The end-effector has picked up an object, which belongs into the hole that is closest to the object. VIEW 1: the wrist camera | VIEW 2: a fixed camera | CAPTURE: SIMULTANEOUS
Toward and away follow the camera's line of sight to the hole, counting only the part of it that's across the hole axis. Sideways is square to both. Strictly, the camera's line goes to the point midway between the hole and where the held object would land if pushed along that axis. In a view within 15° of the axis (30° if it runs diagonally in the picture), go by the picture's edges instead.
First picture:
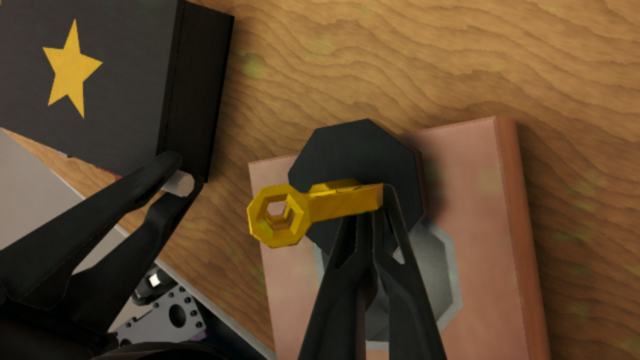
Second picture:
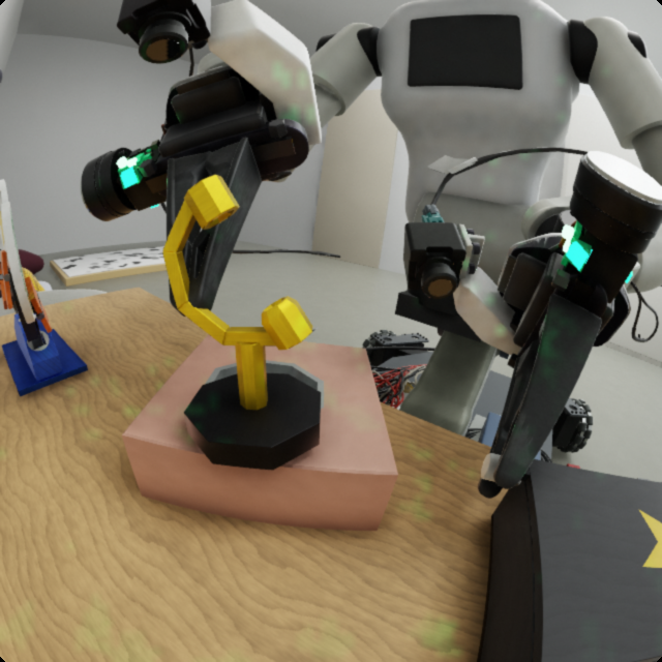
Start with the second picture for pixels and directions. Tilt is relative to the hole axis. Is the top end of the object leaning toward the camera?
No
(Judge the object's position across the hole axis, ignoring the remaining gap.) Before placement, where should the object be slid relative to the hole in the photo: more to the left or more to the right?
It should be slid more to the right.
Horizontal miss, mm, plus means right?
-3.0 mm
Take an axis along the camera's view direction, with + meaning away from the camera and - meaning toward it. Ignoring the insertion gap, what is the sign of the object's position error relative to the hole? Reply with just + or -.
-
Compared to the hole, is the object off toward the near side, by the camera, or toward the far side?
Toward the near side, 30.5 mm.
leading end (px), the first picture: (361, 189)
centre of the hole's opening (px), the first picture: (382, 275)
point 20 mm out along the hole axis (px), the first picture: (357, 289)
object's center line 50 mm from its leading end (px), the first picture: (292, 206)
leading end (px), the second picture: (256, 425)
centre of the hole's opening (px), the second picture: (264, 386)
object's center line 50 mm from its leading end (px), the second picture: (247, 287)
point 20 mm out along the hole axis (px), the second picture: (266, 346)
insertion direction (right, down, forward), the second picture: [-0.12, 0.93, 0.34]
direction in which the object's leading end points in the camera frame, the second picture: [-0.04, 0.94, 0.34]
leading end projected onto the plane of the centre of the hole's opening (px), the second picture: (256, 429)
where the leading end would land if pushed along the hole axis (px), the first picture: (364, 189)
